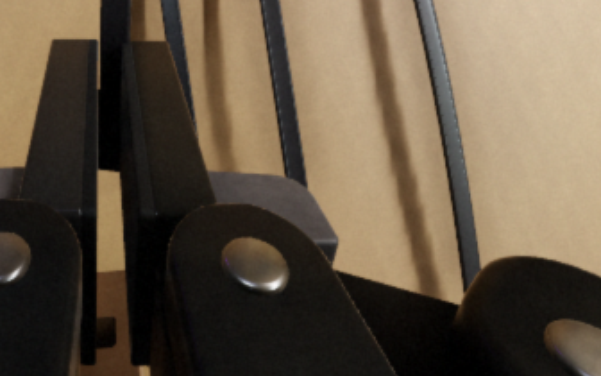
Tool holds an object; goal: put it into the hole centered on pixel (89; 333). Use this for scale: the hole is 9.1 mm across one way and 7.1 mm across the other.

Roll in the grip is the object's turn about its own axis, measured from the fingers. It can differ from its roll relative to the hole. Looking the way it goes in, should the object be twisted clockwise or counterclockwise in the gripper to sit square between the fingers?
It should be twisted counterclockwise in the gripper.

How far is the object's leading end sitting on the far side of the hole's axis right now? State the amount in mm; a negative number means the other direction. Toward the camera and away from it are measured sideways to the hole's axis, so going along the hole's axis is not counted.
0.2

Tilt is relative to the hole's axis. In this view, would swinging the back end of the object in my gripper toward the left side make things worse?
No

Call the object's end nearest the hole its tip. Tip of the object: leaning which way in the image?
Left

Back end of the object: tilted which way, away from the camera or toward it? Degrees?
Toward the camera, 8.9°

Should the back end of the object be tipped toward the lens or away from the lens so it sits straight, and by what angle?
Away from the lens, 8.9°

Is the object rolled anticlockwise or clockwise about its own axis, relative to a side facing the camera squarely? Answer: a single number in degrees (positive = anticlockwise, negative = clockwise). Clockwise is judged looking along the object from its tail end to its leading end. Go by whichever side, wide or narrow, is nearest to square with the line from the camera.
-10.8

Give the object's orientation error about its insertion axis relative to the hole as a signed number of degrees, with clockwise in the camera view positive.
11.5°

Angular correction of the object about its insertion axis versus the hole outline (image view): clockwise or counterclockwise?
counterclockwise

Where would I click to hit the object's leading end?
(111, 165)

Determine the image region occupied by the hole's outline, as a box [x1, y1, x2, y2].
[60, 316, 116, 351]

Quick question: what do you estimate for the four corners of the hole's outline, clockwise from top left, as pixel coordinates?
(64, 320), (115, 316), (116, 347), (60, 351)

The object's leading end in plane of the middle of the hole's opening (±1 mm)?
No

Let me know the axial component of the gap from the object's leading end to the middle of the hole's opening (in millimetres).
28.9 mm

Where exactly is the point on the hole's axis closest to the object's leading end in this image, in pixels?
(67, 171)

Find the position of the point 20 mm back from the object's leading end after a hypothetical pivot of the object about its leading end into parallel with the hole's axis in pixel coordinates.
(96, 45)

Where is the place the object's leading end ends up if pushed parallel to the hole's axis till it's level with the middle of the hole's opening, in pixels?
(131, 326)
